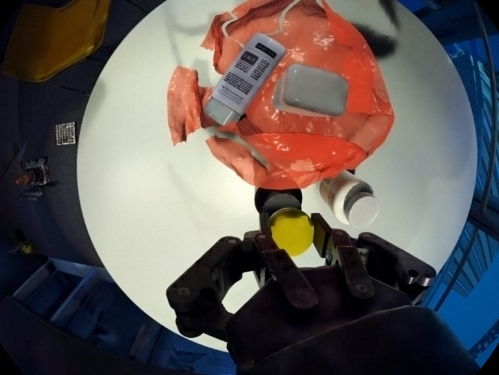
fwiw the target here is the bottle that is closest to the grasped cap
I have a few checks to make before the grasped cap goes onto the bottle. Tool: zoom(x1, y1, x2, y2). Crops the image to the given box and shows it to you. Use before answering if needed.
zoom(240, 170, 340, 270)
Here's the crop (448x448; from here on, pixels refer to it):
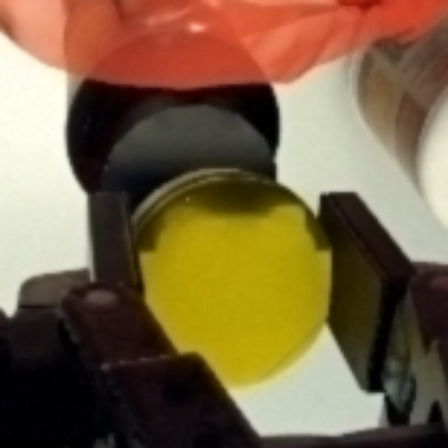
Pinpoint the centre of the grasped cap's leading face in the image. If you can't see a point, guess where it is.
(217, 270)
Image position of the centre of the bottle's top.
(190, 189)
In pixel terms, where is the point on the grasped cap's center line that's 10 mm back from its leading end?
(227, 281)
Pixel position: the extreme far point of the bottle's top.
(212, 263)
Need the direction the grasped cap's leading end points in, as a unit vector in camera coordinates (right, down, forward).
[0.00, 0.00, 1.00]
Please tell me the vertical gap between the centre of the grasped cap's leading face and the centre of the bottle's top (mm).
12.7
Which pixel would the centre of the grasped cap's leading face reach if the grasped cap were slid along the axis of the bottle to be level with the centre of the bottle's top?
(207, 238)
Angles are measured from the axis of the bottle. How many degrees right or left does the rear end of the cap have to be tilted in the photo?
7° left.
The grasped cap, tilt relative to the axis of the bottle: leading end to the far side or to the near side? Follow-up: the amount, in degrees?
18 degrees to the far side
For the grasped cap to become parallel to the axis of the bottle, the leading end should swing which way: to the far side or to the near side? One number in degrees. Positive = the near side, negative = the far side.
18
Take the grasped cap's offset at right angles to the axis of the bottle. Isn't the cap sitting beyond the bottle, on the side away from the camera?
Yes
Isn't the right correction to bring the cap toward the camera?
Yes
